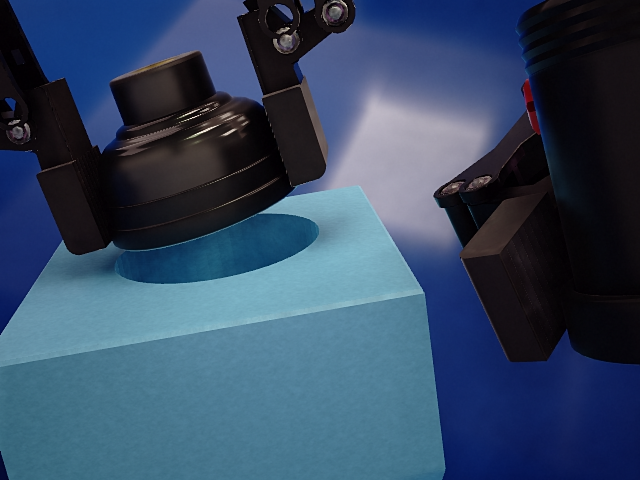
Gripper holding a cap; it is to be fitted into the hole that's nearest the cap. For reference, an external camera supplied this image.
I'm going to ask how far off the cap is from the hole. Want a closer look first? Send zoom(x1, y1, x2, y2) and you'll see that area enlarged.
zoom(30, 30, 360, 360)
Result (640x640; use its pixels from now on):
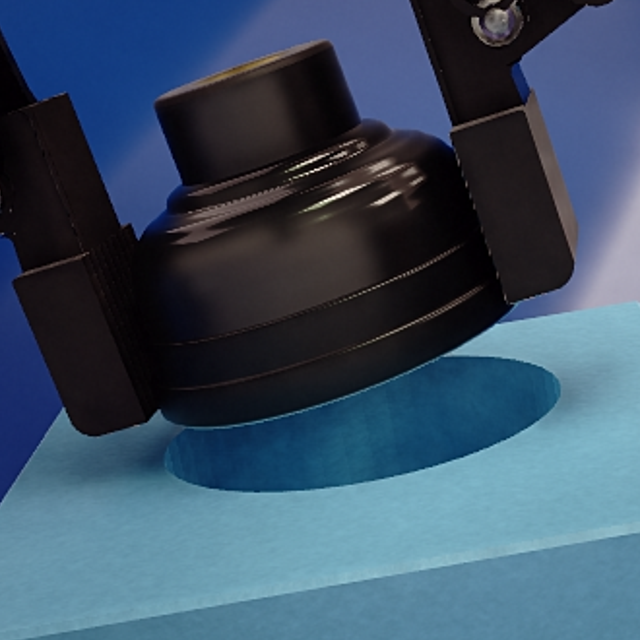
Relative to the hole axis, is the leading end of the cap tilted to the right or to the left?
right
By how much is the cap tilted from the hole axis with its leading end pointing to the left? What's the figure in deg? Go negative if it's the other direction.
-10
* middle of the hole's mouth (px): [364, 417]
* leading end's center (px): [348, 348]
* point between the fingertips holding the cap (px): [323, 302]
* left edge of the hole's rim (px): [164, 455]
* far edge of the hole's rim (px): [354, 366]
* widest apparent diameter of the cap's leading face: 388 px
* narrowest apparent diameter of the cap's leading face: 85 px
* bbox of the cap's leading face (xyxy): [164, 275, 530, 432]
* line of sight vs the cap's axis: 77°
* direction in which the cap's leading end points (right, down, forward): [0.31, 0.90, 0.29]
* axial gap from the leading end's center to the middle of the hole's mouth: 8 mm
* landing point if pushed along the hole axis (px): [361, 417]
